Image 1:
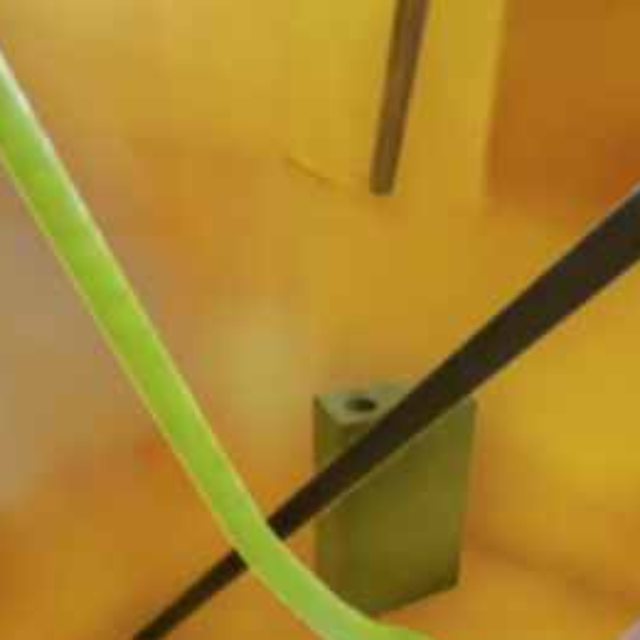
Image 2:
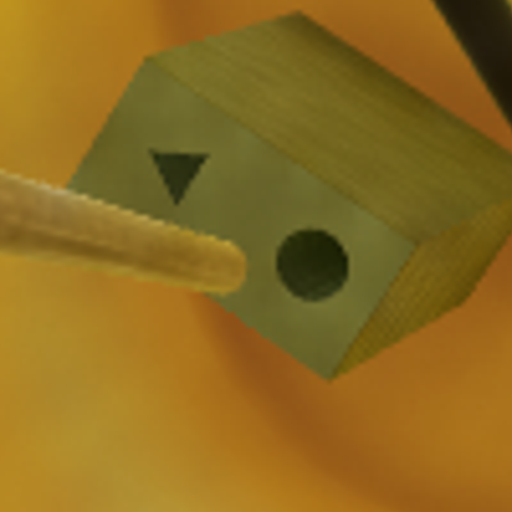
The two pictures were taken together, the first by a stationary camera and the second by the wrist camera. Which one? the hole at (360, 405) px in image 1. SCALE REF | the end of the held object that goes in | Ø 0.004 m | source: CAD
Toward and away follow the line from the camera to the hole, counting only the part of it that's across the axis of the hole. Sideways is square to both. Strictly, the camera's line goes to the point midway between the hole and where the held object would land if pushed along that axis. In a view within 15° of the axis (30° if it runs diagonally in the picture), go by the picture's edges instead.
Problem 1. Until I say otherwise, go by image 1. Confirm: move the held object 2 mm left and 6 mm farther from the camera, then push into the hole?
Not yet. Swing the held object's tail end 8° left and 10° farther from the camera, pivoting on its leading end. Then make that move, and slide it straight in.
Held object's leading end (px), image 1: [378, 197]
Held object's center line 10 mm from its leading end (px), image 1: [393, 114]
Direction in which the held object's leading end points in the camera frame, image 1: [-0.21, 0.87, 0.45]
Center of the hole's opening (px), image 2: [312, 264]
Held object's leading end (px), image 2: [226, 269]
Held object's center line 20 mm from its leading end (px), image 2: [148, 249]
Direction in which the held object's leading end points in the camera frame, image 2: [0.42, 0.13, 0.90]
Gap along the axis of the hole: 33 mm
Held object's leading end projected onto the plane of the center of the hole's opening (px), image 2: [365, 204]
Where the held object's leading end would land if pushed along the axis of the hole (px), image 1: [371, 421]
